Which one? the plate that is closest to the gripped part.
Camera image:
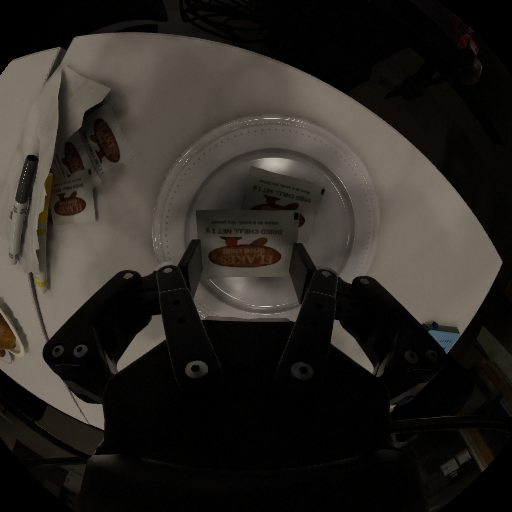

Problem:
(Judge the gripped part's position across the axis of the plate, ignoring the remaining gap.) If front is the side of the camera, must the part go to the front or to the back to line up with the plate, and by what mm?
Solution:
To the back, 15.1 mm.
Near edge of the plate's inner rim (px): (234, 129)
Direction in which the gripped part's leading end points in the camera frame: [-0.04, -0.46, 0.89]
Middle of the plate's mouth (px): (276, 243)
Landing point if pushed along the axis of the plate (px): (245, 234)

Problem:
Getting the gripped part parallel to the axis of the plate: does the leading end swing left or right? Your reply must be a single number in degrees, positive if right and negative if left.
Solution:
-4
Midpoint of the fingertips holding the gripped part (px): (246, 251)
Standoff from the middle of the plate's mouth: 22.1 mm
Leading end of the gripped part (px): (247, 245)
